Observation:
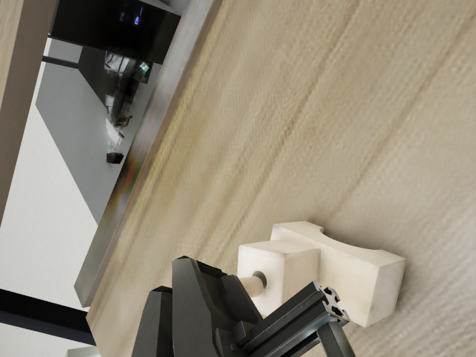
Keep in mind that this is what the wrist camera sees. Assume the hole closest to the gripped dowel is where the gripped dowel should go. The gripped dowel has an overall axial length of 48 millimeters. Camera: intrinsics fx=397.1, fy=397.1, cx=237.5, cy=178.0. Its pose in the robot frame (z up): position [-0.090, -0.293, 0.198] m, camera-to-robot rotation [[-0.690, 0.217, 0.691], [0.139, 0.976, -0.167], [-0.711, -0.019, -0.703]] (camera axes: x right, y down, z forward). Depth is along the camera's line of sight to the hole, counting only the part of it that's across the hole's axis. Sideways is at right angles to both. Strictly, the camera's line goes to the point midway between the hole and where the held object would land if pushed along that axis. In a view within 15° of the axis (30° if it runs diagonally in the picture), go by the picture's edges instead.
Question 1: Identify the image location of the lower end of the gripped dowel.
(255, 286)
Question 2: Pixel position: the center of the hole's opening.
(258, 281)
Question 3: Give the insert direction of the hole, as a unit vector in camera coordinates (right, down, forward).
[0.71, 0.02, 0.70]
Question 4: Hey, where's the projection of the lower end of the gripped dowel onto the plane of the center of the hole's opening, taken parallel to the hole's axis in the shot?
(259, 285)
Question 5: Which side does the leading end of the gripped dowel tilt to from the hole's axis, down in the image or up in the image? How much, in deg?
Down, 2 degrees
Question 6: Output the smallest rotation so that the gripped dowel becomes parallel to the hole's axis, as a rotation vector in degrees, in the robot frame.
[-4, 13, 0]
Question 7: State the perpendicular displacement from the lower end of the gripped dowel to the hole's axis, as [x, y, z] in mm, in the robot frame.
[0.3, -1.8, 0.0]
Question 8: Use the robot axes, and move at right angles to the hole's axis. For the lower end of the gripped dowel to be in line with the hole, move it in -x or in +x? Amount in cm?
+x, 0.03 cm
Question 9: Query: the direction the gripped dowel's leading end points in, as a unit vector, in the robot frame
[0.22, 0.07, -0.97]
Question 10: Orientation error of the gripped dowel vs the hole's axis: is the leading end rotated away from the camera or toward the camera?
Away
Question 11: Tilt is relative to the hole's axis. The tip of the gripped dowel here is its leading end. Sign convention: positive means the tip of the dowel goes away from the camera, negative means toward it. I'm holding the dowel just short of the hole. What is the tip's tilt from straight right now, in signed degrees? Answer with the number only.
13
